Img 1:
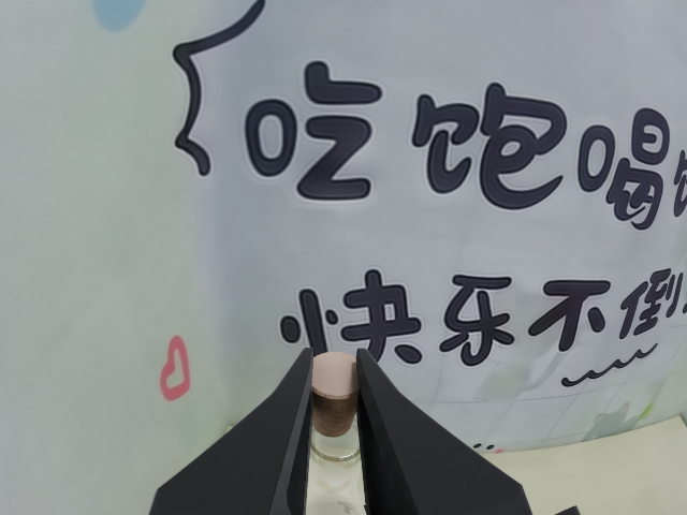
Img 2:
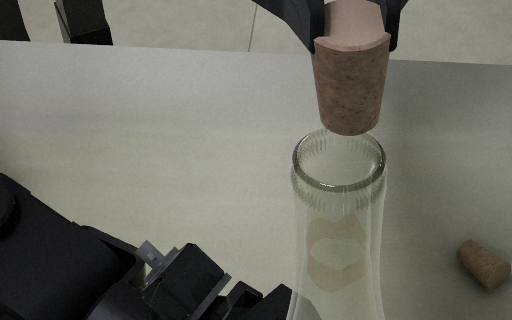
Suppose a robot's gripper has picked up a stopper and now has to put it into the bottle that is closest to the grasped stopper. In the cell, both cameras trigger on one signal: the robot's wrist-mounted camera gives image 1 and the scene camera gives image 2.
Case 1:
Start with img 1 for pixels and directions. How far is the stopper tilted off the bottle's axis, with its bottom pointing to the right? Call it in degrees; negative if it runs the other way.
-1.2

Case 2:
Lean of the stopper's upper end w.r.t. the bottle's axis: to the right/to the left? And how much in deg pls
right, 1.2°

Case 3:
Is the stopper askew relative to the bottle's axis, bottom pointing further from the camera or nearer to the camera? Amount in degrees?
further, 1.3°

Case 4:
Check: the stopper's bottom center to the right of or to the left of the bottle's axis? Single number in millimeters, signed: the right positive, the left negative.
-2.8

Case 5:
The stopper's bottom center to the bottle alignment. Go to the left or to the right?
right

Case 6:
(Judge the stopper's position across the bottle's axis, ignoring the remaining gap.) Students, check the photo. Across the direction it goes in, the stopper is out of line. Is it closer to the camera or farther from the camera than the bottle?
Closer

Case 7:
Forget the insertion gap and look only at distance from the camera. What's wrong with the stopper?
Too close to the camera.
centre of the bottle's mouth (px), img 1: (337, 435)
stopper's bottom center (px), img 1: (331, 421)
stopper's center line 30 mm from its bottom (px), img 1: (335, 378)
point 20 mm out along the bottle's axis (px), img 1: (339, 411)
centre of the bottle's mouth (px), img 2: (338, 155)
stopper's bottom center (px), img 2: (349, 118)
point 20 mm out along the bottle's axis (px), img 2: (340, 104)
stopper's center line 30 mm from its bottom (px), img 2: (350, 32)
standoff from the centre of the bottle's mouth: 13.6 mm
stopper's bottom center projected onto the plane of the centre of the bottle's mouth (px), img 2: (348, 151)
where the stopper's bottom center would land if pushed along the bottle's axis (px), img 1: (331, 437)

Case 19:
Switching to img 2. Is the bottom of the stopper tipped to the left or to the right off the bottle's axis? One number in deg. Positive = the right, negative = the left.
1.3

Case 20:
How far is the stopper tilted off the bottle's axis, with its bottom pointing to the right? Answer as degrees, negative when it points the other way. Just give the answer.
1.3
